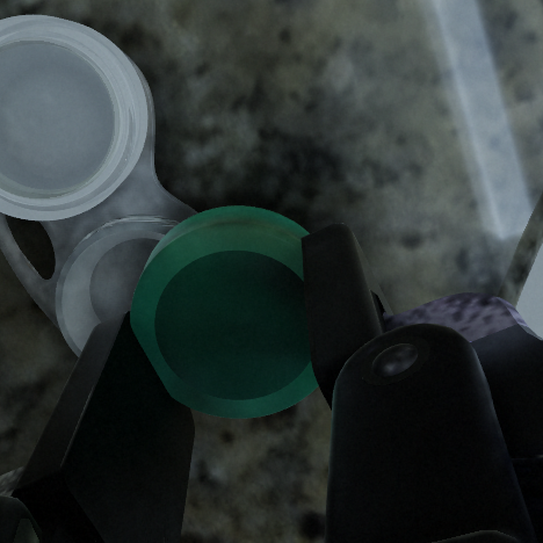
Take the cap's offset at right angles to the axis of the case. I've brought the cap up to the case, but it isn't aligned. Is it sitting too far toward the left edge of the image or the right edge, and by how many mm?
The right edge, 15.2 mm
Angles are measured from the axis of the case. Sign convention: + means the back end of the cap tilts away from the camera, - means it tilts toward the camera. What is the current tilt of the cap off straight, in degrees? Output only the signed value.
+6.0
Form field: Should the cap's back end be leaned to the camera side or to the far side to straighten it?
The back end should be leaned 6.0° to the camera side.
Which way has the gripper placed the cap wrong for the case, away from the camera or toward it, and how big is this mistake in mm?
Toward the camera, 5.3 mm.
